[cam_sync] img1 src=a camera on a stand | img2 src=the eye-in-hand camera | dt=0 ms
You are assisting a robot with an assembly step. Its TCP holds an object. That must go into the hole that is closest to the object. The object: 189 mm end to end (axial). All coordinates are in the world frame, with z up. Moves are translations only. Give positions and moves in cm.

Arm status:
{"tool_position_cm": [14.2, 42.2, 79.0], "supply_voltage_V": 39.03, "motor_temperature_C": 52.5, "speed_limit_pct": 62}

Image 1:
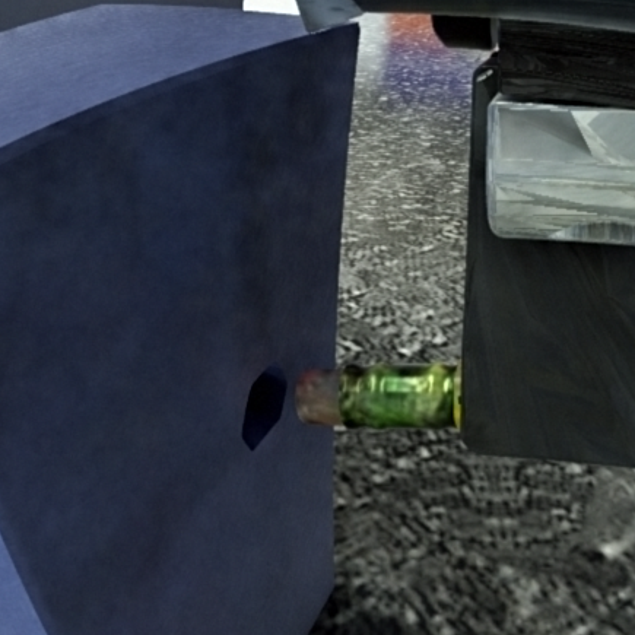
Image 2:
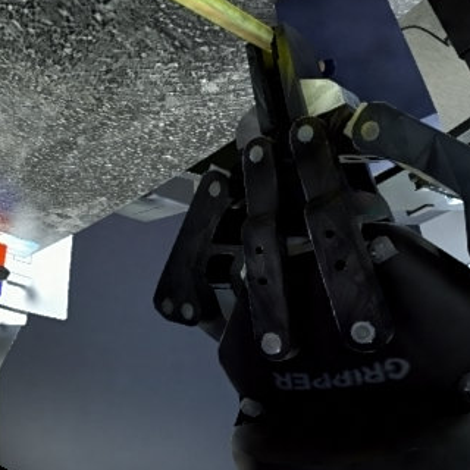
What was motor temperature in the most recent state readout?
52.5 C
